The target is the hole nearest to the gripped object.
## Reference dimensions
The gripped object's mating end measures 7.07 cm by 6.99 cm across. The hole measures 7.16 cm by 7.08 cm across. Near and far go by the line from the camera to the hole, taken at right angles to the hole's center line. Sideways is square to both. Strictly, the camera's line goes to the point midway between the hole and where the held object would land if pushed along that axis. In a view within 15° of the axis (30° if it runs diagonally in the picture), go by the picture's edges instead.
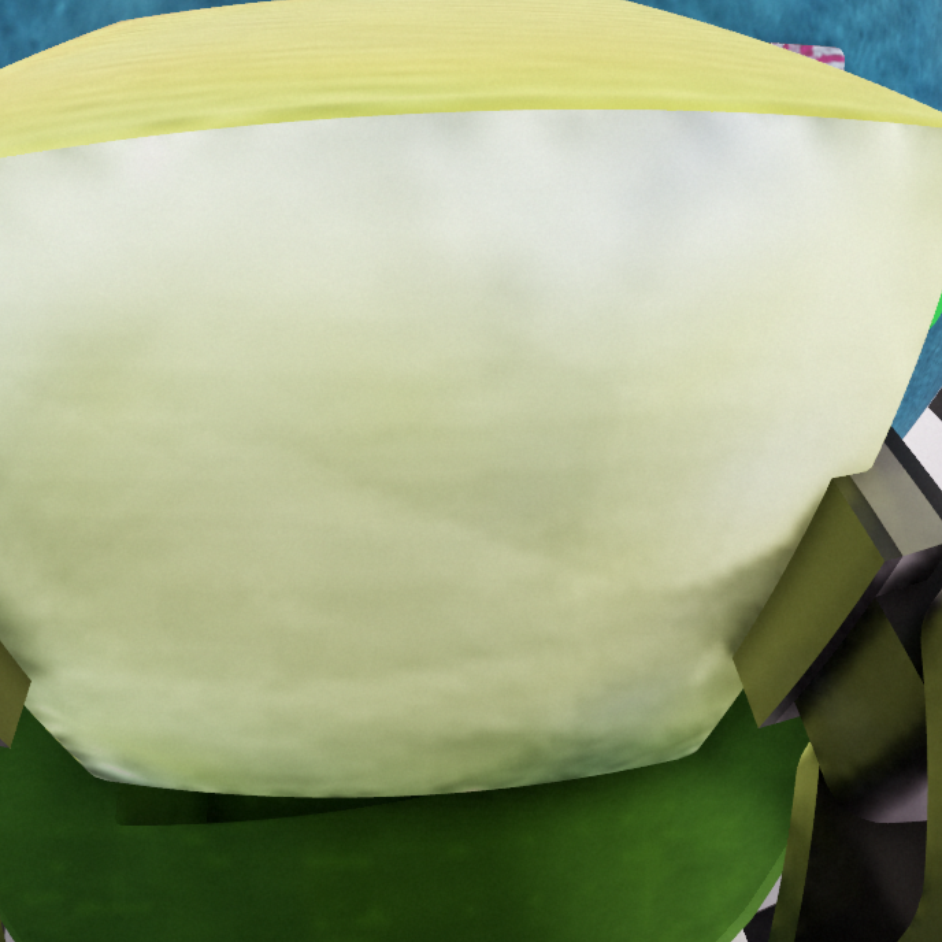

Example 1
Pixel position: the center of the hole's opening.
[334, 599]
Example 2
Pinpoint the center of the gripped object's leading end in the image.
[389, 564]
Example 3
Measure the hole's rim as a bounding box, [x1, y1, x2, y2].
[114, 403, 628, 825]
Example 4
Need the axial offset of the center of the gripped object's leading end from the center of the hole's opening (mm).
11 mm
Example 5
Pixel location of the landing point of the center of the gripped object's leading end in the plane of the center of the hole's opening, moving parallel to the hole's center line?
[406, 605]
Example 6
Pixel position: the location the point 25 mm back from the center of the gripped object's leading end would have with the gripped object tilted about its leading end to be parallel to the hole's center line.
[336, 441]
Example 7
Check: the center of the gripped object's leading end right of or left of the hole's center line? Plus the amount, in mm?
right, 10 mm
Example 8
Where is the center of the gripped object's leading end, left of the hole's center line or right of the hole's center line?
right
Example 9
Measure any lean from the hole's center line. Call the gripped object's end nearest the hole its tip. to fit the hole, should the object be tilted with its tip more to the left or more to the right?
right
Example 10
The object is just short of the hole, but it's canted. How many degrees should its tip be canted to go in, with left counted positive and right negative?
-11°
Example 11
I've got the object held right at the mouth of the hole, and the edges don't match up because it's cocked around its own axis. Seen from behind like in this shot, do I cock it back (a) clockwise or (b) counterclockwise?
b
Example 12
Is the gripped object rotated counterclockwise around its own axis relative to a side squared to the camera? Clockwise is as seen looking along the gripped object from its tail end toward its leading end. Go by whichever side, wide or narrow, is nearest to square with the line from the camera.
no
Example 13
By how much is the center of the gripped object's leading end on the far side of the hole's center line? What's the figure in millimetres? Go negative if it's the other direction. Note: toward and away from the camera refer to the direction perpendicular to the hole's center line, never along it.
-7
